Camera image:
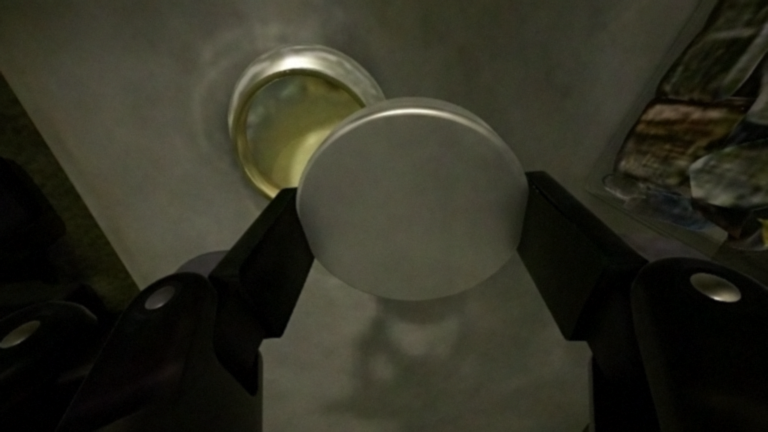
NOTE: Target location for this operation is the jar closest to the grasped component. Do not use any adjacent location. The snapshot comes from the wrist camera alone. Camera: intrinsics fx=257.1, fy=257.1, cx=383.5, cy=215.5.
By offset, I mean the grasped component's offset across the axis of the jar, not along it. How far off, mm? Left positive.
-34 mm
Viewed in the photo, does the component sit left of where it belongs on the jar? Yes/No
No
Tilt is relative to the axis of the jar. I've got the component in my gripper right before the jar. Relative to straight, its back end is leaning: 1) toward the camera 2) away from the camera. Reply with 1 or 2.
2
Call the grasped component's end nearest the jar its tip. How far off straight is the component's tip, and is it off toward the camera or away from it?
6°, toward the camera
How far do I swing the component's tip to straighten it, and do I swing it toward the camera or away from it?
6°, away from the camera
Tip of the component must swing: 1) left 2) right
1
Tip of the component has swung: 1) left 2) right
2
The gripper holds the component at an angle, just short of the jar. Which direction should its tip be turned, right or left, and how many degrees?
Left, 12 degrees
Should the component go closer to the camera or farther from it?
Closer
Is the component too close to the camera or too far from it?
Too far
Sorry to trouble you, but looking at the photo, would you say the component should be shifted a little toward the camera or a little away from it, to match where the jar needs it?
toward
